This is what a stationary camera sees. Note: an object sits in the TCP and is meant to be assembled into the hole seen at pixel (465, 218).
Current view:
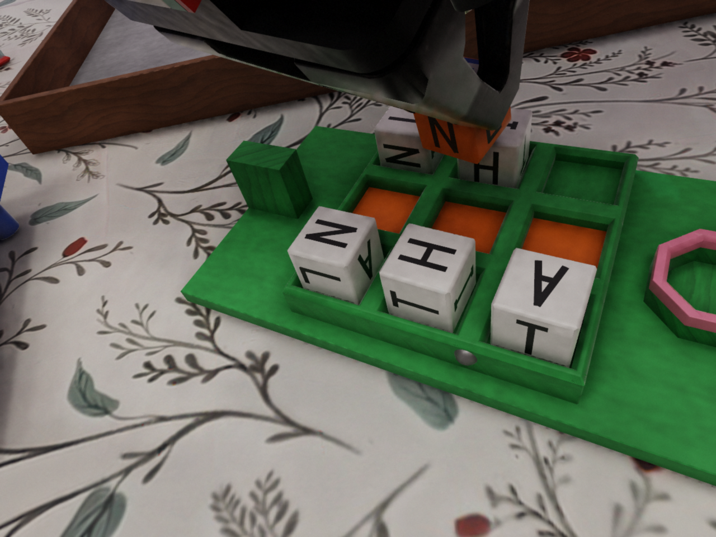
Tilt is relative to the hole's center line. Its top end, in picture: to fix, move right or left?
right

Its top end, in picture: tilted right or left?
left

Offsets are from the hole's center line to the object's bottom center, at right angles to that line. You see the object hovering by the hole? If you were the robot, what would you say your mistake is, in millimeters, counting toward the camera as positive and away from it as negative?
-14 mm

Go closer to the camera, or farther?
Closer.

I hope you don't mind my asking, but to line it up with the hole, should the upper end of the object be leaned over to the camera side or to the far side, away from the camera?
Far side

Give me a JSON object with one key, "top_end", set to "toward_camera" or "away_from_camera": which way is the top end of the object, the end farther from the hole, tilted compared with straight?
{"top_end": "toward_camera"}

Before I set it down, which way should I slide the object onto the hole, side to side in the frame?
Left

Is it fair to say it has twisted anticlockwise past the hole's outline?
No

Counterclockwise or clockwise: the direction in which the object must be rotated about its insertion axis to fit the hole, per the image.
counterclockwise
